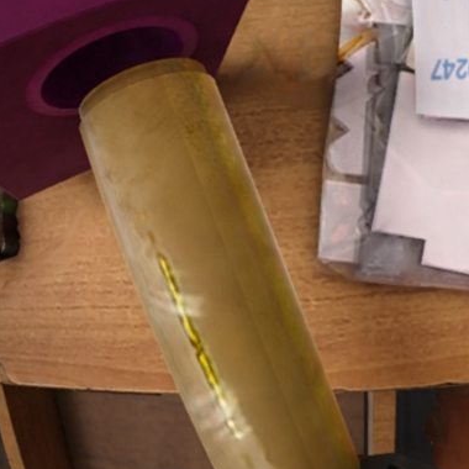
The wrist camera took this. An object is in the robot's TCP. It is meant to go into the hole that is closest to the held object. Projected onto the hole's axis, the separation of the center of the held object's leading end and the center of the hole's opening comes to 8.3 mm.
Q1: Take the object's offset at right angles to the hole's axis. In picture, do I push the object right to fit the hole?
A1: No

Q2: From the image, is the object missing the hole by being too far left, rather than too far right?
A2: No

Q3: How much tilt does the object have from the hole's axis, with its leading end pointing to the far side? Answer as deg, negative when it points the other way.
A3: 0.9

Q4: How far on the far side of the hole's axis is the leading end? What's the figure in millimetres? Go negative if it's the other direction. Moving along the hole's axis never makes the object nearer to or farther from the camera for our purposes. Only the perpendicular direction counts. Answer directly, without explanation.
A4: 5.5

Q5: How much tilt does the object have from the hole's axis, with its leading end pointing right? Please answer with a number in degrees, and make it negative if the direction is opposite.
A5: 2.6

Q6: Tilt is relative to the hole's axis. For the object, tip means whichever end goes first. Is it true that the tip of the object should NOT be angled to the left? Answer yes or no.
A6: no
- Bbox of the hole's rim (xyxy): [40, 26, 183, 108]
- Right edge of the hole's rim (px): (184, 42)
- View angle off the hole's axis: 65.7 deg
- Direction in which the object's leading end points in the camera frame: [-0.36, -0.93, -0.06]
